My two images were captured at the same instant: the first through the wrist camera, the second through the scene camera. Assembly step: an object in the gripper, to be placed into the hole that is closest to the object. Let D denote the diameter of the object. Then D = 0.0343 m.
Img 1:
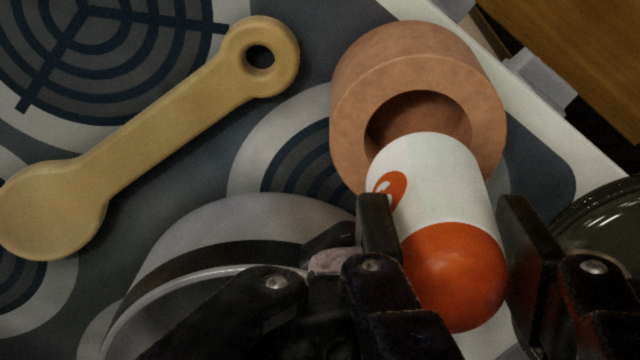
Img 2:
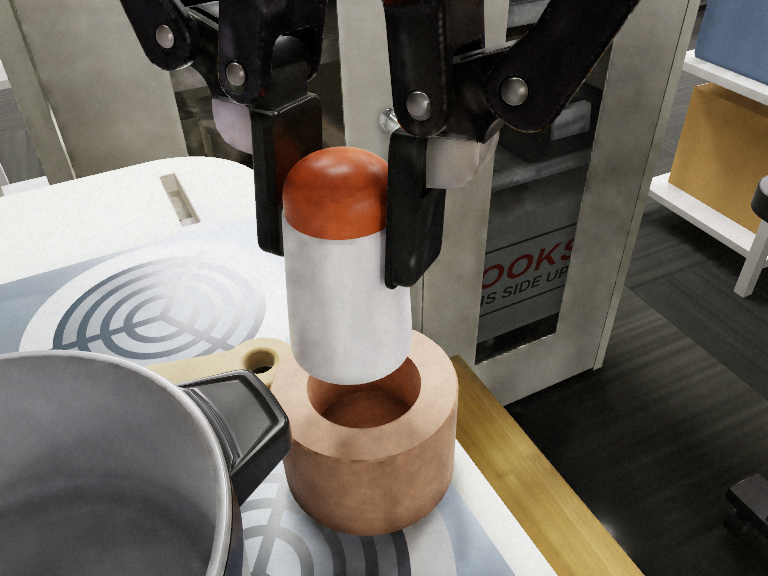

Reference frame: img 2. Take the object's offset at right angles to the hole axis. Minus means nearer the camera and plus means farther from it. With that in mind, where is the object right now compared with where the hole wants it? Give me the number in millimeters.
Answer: -3 mm

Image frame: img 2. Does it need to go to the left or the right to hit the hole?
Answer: right

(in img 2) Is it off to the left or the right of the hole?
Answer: left

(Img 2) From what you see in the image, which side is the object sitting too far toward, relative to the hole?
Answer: The left
